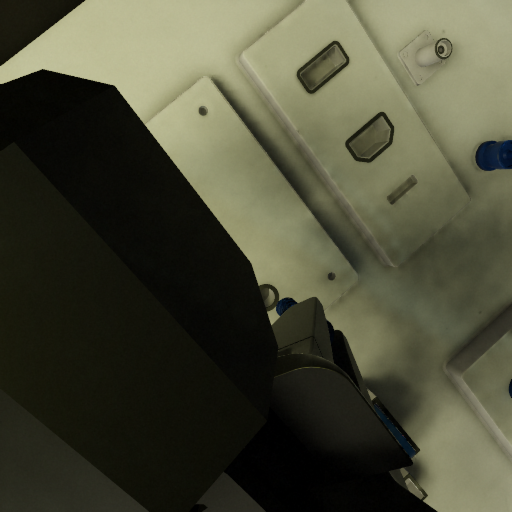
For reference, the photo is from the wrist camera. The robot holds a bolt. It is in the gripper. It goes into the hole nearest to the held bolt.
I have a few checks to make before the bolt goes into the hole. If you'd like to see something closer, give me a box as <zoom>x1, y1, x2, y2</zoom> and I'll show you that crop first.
<zoom>220, 240, 320, 340</zoom>
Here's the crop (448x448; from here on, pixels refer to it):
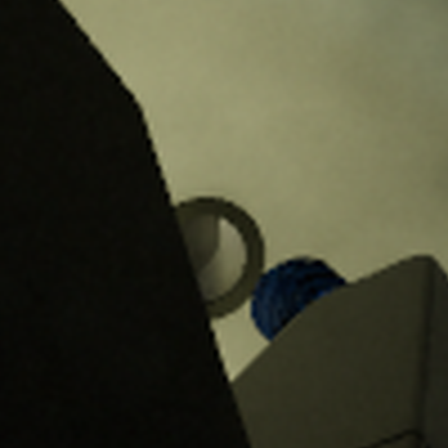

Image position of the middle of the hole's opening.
(203, 260)

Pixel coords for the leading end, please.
(294, 299)

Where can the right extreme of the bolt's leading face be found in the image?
(339, 295)

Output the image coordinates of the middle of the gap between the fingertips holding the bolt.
(415, 354)

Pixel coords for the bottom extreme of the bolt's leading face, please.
(292, 345)

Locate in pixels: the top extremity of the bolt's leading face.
(296, 253)

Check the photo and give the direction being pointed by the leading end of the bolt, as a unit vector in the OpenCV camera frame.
[-0.30, -0.24, 0.92]

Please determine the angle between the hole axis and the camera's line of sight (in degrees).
21

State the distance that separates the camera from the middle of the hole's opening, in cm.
20.4 cm

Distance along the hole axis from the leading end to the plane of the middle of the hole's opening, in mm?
28.5 mm

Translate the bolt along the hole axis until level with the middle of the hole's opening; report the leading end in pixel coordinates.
(208, 221)

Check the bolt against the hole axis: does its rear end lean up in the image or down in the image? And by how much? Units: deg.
Unclear from this view: somewhere between 7° up and 29° down. I'd look again from closer, or from another side.

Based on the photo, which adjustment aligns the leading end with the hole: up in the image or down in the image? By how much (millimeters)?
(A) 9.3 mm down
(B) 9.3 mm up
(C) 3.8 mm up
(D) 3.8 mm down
D

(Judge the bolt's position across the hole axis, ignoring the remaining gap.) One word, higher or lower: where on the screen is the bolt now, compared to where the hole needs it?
higher

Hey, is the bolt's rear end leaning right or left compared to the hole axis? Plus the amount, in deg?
Can't tell exactly from this view: somewhere between 11° left and 25° right. I'd look again from closer, or from another side.

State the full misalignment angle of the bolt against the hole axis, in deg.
6
